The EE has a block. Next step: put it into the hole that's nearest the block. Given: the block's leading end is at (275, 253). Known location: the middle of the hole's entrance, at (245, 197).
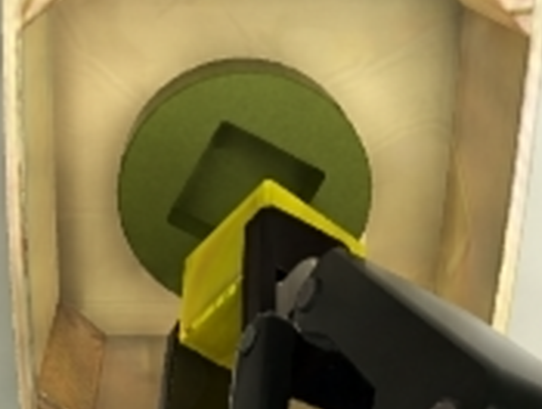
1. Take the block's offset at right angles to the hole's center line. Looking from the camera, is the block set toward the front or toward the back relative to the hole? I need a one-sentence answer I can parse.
It is set toward the front.
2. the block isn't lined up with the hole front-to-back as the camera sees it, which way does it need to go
back, away from the camera
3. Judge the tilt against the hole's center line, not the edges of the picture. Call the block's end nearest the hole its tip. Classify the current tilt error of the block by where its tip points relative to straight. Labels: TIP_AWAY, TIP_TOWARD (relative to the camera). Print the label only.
TIP_TOWARD
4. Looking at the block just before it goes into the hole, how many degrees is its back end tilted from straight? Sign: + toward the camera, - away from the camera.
-13.3°
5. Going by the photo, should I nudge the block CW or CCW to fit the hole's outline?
Nudge it 10.0° CCW.
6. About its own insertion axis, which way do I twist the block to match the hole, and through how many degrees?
Counterclockwise, through 10.0 degrees.
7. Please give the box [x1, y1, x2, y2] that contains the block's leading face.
[182, 175, 367, 323]
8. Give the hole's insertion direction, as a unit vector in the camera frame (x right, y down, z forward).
[-0.08, -0.36, 0.93]
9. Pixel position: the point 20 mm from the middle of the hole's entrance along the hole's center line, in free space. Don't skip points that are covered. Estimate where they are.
(251, 222)
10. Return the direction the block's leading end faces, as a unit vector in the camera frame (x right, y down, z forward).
[-0.01, -0.58, 0.82]
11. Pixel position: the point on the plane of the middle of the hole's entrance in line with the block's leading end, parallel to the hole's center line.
(255, 178)
